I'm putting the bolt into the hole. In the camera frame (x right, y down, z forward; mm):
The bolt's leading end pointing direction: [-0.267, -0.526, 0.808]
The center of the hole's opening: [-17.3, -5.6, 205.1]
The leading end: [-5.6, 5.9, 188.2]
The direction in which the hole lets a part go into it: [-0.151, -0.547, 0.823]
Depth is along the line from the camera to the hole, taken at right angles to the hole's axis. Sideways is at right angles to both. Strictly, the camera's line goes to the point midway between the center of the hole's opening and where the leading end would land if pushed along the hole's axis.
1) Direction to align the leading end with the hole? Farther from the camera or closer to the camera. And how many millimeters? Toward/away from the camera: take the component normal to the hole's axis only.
1.3 mm closer

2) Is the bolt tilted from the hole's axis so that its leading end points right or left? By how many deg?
7 degrees left

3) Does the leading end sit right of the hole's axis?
Yes
